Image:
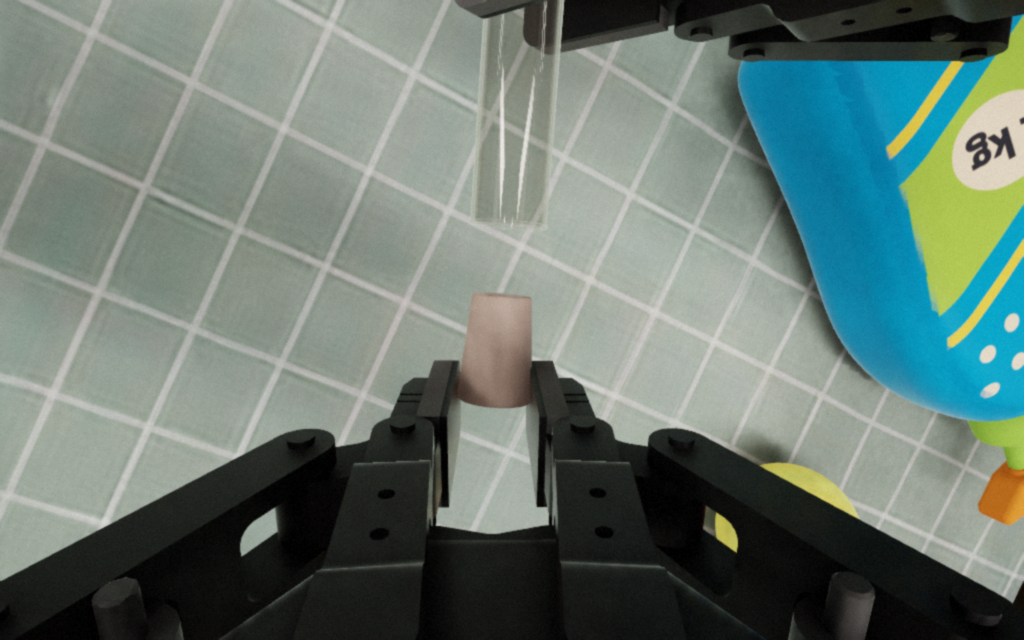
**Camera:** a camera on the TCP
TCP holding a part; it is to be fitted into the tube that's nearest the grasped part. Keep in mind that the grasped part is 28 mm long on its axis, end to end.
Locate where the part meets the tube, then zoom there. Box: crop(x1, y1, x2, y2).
crop(370, 150, 650, 430)
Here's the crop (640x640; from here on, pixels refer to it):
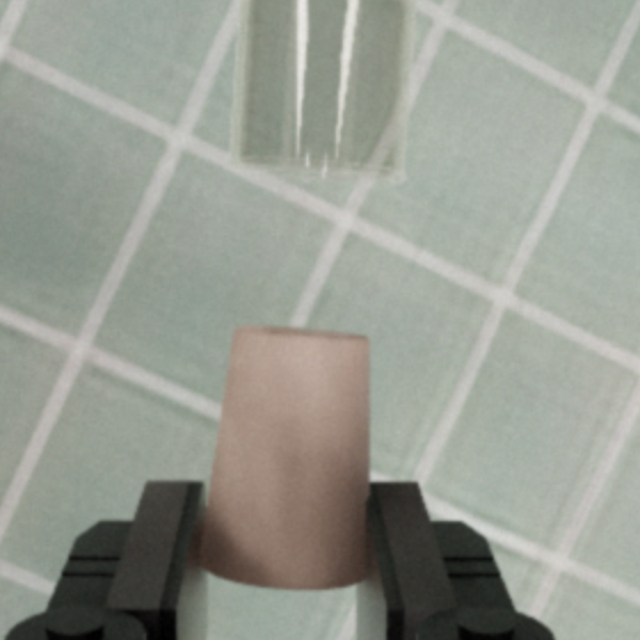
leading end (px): (302, 330)
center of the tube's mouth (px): (315, 177)
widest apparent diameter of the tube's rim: 155 px
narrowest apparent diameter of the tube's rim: 9 px
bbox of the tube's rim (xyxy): [238, 170, 393, 184]
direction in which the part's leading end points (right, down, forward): [0.08, -0.99, -0.09]
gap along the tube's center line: 1.7 cm
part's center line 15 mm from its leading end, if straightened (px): (292, 462)
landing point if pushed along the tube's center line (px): (312, 179)

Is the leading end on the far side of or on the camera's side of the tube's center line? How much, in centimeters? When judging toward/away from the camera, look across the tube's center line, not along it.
Can't tell exactly from this view: probably between 0.1 cm to the far side and 2.0 cm to the far side. I'd look again from closer, or from another side.

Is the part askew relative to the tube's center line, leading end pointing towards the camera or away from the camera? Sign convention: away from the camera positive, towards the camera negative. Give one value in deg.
0.6
